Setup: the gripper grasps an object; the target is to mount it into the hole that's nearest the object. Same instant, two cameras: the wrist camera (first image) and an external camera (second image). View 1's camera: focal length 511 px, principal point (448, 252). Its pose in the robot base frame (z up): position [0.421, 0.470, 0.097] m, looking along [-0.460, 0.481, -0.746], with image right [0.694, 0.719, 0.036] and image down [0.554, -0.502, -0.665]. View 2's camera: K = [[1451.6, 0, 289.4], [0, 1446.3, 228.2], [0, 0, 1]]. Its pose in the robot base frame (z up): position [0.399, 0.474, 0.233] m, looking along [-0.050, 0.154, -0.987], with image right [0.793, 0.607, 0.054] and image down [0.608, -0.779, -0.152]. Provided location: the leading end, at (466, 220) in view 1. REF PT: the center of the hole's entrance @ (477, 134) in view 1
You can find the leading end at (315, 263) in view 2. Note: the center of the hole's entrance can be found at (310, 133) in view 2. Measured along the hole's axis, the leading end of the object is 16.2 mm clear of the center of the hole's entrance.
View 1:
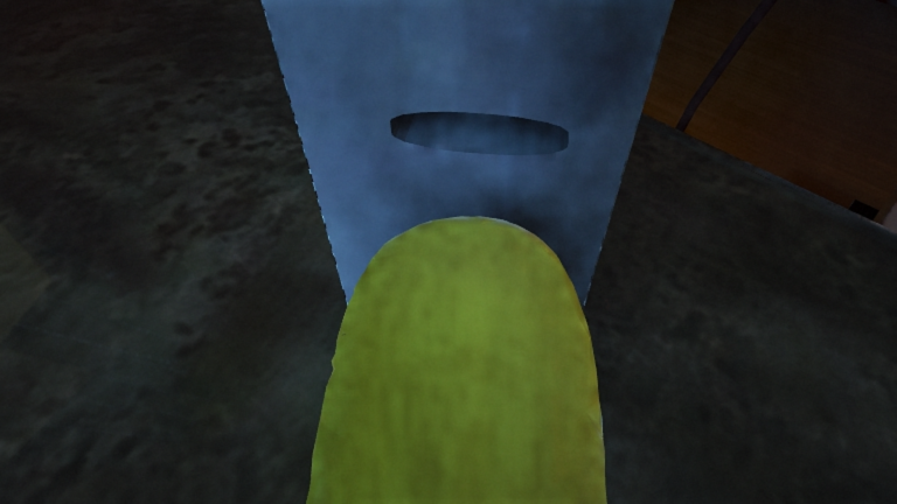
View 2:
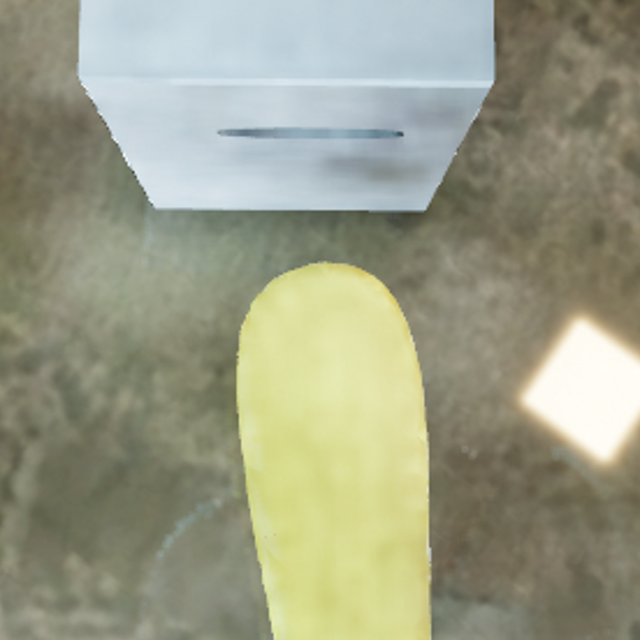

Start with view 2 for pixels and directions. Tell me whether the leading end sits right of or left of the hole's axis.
Right

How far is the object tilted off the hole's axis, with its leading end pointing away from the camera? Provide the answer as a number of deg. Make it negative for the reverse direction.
-1.3

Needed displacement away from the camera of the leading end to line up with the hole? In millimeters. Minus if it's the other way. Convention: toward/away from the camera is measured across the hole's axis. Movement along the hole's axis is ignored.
0
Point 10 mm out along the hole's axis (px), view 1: (467, 184)
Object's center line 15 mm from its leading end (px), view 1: (465, 342)
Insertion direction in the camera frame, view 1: [0.16, -0.73, 0.66]
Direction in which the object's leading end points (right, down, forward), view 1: [0.03, -0.76, 0.65]
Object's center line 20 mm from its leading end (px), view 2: (336, 427)
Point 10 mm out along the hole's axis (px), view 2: (310, 213)
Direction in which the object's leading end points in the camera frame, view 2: [-0.12, -0.98, 0.13]
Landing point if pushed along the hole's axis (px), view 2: (316, 133)
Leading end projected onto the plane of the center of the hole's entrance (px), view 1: (483, 133)
